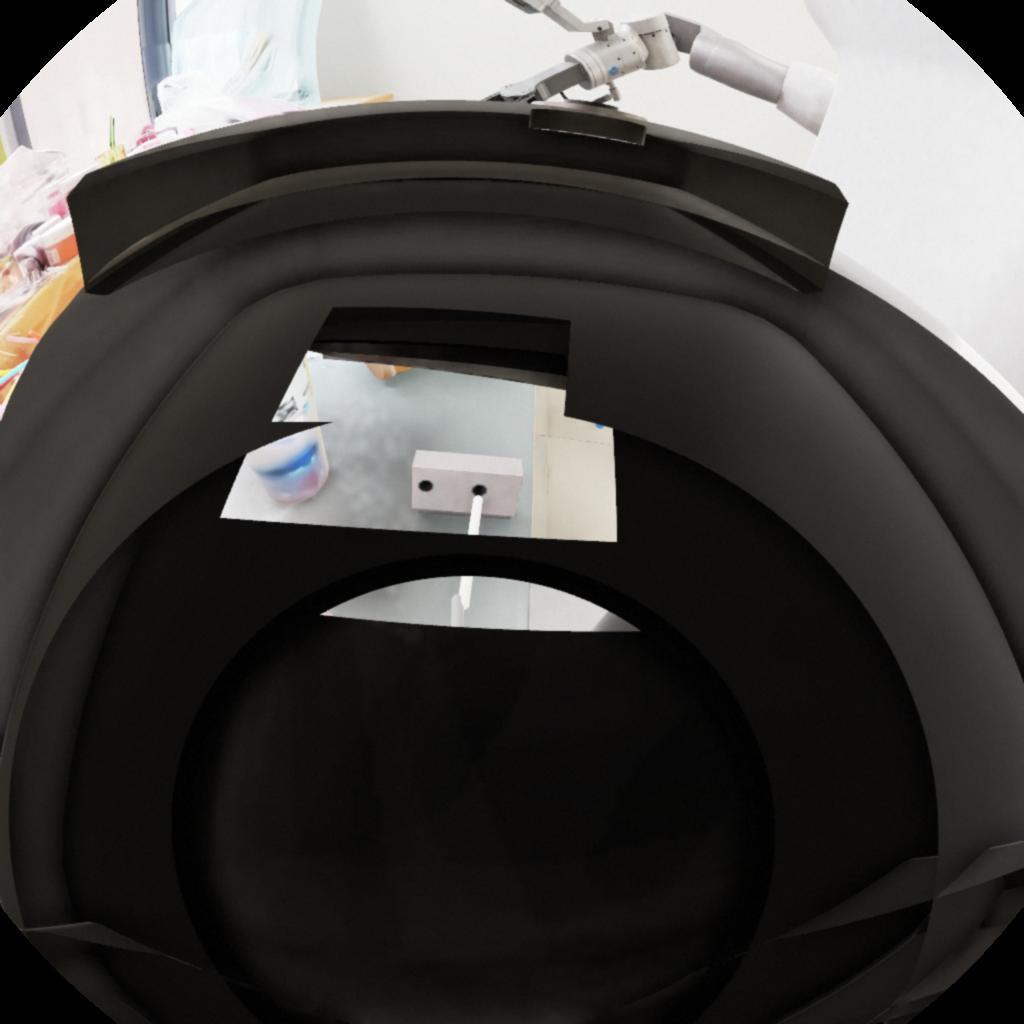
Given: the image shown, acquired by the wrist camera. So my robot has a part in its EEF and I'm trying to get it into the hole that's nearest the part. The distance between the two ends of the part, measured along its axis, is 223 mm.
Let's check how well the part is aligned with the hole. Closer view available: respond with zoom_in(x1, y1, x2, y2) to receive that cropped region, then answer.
zoom_in(440, 430, 540, 530)
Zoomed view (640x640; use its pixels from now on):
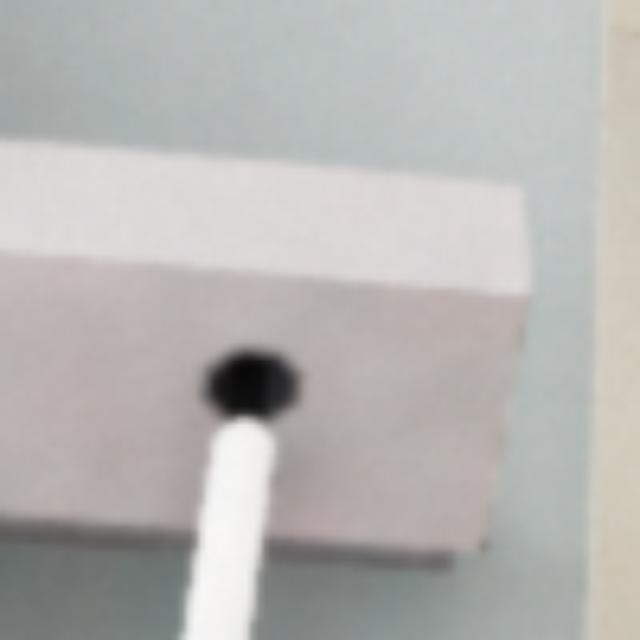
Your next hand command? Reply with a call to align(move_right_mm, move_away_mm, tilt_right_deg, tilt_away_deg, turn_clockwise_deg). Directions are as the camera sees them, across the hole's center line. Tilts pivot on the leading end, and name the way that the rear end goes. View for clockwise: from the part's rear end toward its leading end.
align(0.6, 0.0, 0, -1, 0)
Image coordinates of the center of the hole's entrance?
[251, 386]
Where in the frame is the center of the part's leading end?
[244, 432]
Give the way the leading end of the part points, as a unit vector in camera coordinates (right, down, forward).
[-0.03, -0.64, 0.77]
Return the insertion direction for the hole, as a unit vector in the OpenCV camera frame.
[-0.04, -0.63, 0.78]
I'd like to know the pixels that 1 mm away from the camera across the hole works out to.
7.7
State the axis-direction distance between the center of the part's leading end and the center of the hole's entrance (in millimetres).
8
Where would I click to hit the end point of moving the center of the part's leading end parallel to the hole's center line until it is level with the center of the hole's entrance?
[246, 386]
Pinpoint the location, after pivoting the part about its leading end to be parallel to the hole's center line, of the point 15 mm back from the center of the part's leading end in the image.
[240, 524]
